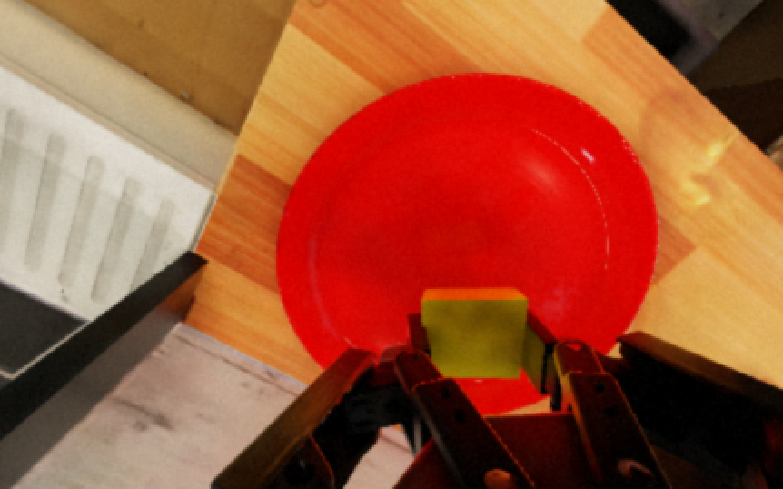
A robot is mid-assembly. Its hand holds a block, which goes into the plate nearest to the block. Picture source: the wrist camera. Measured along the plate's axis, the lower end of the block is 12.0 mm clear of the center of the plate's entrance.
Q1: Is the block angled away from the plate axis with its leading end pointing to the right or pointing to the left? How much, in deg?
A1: 5 degrees right

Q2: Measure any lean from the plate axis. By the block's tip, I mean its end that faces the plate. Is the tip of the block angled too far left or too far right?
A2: Too far right

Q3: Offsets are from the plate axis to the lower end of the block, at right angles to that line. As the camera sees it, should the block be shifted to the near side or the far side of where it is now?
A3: the near side

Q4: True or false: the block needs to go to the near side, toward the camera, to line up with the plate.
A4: True

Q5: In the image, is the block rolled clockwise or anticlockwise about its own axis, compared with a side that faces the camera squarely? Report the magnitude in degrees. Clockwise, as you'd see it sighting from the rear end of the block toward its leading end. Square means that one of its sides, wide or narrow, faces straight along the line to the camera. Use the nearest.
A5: 6 degrees clockwise

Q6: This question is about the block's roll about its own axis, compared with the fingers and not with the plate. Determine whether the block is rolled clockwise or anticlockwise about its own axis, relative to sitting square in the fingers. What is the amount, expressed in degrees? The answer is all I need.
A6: 1 degree anticlockwise

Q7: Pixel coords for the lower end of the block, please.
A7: (468, 323)

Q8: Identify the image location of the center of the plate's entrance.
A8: (460, 286)

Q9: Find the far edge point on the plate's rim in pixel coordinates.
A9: (495, 413)

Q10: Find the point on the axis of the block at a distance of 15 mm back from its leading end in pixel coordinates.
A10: (470, 342)

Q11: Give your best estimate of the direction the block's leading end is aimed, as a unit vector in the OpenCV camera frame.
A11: [0.12, -0.47, 0.87]

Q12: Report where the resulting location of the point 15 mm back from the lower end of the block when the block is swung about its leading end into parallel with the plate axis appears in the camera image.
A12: (473, 341)
